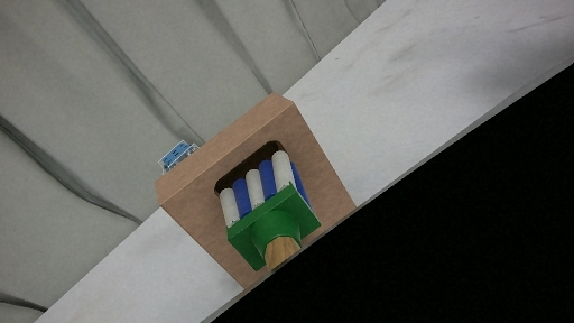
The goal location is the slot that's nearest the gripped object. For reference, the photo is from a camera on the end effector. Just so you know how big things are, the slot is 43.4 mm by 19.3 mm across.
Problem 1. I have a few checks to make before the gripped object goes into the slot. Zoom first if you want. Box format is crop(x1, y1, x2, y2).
crop(140, 90, 370, 320)
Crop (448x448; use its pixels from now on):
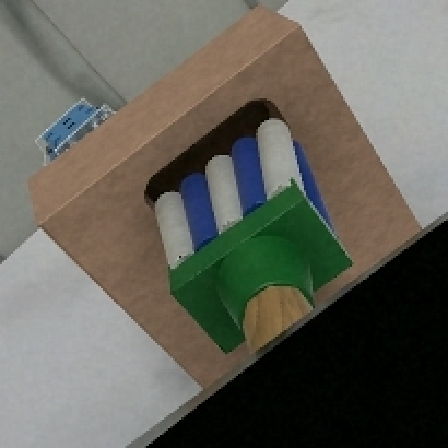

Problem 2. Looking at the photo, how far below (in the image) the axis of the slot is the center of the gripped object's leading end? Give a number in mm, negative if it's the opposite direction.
2.5

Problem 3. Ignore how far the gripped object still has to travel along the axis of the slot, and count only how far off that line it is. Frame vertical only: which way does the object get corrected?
Toward the top

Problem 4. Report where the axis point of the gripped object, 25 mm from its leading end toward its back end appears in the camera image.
(243, 218)

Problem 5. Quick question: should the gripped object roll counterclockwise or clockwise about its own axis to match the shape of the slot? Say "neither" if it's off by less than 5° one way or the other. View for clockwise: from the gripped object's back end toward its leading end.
neither

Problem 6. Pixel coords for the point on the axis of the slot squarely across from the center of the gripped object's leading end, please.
(226, 171)

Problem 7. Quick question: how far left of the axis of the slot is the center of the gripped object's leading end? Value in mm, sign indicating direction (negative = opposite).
-0.8

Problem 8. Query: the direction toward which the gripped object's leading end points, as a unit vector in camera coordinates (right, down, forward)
[-0.20, -0.32, 0.93]

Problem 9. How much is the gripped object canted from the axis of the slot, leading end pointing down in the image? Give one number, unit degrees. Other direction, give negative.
2

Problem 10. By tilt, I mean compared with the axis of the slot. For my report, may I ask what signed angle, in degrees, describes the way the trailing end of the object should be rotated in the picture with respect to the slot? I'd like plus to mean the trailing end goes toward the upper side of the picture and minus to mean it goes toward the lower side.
-2°

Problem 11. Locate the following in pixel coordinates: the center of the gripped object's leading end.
(229, 179)

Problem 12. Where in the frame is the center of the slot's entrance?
(219, 164)

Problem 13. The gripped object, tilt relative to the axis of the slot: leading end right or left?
Right

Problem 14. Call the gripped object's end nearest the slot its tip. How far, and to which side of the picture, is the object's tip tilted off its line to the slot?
12° to the right

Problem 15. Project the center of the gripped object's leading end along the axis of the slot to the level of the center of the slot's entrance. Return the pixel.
(222, 171)

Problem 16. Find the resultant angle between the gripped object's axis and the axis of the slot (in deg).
12
